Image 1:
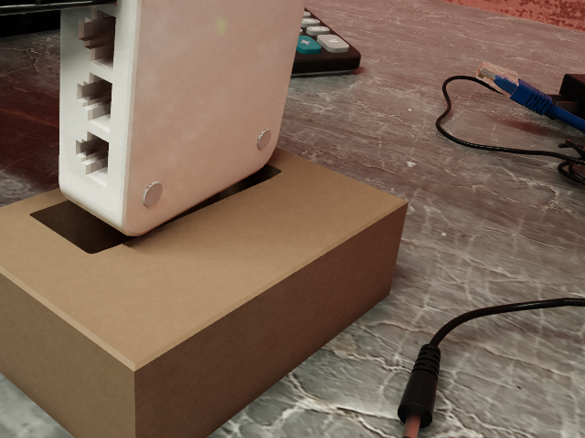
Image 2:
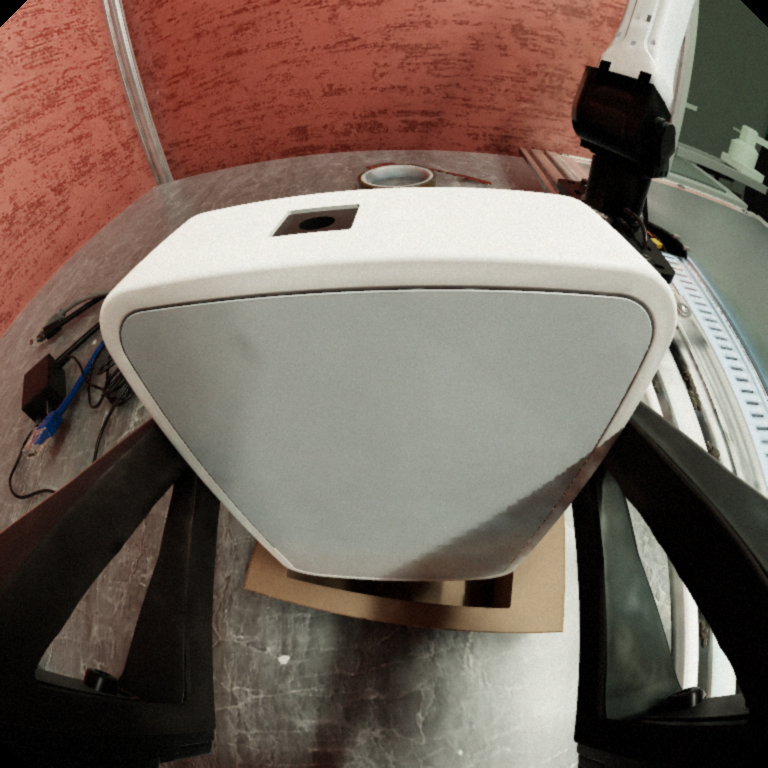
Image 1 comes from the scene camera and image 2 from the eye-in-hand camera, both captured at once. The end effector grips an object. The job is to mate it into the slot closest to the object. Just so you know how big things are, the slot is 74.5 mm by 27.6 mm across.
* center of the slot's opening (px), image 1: [169, 191]

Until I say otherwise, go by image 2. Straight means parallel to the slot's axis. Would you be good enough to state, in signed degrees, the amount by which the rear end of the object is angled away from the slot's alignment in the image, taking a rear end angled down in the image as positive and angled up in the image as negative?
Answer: -6°

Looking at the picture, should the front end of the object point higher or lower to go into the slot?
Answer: higher
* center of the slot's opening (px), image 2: [402, 558]
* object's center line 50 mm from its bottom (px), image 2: [392, 472]
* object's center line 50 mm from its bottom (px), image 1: [198, 15]

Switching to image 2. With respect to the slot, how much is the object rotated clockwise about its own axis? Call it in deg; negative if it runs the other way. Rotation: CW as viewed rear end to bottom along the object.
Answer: -7

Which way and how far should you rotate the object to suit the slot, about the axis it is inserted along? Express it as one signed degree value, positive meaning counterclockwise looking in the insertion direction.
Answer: -7°

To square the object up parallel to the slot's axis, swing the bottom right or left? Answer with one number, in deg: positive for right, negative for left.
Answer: 0

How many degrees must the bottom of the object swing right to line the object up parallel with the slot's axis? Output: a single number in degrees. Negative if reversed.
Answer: 0
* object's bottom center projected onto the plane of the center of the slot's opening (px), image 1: [177, 192]
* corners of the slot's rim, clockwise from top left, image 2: [304, 503], [515, 528], [511, 608], [285, 576]
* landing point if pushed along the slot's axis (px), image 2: [399, 551]

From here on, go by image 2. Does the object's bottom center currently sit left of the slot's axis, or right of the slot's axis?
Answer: left

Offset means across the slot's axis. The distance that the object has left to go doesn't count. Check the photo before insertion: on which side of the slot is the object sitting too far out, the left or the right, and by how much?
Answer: The left, 0.7 mm
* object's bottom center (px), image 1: [177, 185]
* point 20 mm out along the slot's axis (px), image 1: [169, 127]
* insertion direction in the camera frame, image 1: [-0.10, 0.87, 0.48]
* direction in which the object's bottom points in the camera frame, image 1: [-0.19, 0.83, 0.53]

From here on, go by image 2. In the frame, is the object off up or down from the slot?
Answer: up

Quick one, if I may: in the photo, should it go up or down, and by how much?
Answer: Down, 2.6 mm
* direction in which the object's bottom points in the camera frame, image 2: [0.07, 0.70, 0.71]
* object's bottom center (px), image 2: [399, 549]
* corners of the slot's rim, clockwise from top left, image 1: [27, 214], [223, 145], [285, 171], [92, 256]
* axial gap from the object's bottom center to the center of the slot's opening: 2.6 mm
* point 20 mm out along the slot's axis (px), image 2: [400, 545]

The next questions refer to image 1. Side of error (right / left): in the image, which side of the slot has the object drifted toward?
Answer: Right

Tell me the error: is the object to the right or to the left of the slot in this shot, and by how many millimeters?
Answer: To the right, 2.5 millimeters
